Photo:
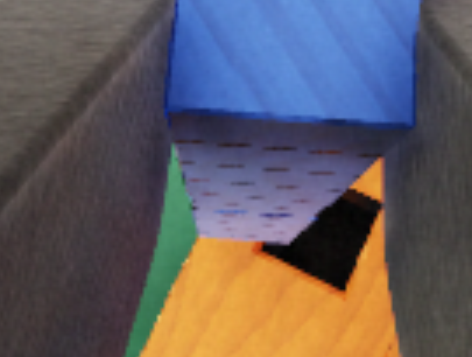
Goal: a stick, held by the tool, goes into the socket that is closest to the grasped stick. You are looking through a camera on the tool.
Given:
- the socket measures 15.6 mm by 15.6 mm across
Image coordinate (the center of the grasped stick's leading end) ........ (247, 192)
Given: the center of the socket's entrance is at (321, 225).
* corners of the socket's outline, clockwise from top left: (298, 158), (386, 200), (345, 296), (255, 250)
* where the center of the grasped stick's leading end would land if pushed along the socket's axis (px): (268, 214)
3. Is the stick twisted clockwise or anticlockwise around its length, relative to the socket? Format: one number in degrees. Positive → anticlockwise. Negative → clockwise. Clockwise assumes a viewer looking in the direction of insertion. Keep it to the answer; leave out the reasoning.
22
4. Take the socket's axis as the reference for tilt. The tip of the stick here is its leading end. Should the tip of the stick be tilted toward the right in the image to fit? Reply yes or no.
yes
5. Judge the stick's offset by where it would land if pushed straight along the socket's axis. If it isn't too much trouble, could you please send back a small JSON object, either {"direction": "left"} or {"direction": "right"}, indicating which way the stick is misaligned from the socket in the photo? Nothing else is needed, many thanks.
{"direction": "left"}
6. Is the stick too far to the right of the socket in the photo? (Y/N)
N
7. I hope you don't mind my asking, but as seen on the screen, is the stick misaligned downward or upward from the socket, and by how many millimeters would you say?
Upward, 2.0 mm
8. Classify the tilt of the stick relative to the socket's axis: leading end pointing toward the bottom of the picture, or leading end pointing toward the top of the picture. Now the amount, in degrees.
5 degrees up
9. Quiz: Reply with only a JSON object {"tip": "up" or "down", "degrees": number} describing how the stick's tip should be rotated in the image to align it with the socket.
{"tip": "down", "degrees": 5}
